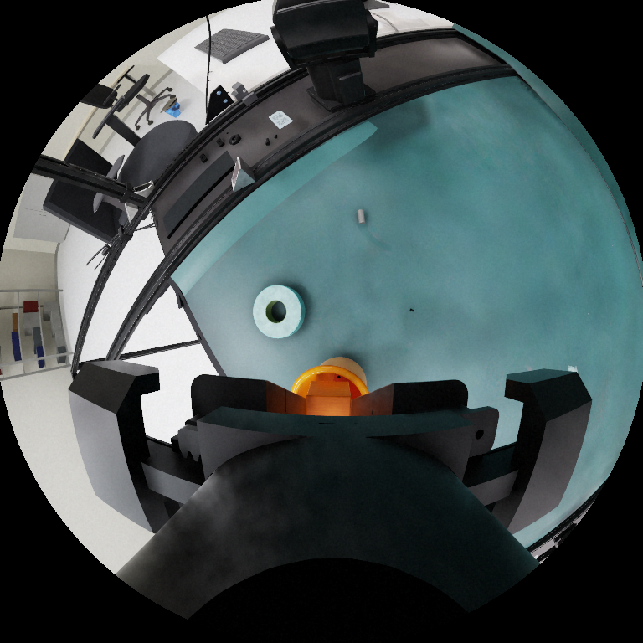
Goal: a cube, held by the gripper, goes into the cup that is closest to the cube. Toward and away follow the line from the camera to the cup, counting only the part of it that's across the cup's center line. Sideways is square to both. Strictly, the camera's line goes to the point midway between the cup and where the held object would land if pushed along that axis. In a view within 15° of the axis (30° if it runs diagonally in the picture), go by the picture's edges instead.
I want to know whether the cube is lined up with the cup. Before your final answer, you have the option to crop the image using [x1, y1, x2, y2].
[220, 330, 380, 490]
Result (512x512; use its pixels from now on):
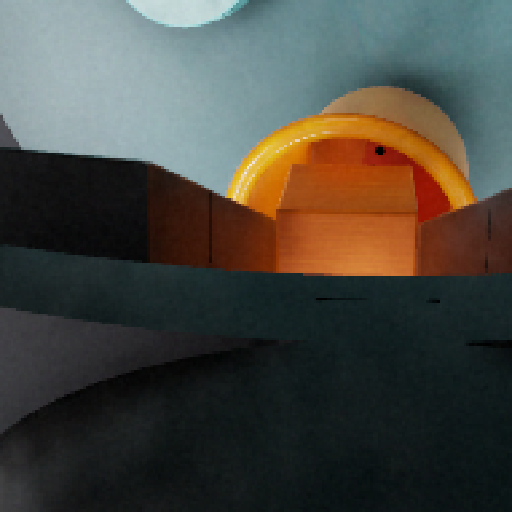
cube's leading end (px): (349,217)
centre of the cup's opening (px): (347,244)
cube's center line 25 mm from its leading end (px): (346,272)
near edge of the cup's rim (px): (394,147)
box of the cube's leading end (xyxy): [290, 162, 411, 269]
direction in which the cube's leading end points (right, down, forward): [0.06, -0.09, 0.99]
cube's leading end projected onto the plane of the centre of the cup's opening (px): (351,213)
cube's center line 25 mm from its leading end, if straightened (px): (323,268)

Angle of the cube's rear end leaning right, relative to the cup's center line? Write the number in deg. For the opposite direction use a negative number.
9

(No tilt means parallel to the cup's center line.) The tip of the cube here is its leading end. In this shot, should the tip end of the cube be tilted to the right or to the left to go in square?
It should be tilted to the right.

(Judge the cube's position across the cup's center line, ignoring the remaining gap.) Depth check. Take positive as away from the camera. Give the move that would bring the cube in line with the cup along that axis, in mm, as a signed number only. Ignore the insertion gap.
+7.4

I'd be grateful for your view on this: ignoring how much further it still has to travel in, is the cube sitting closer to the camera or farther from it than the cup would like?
closer
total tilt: 10 degrees
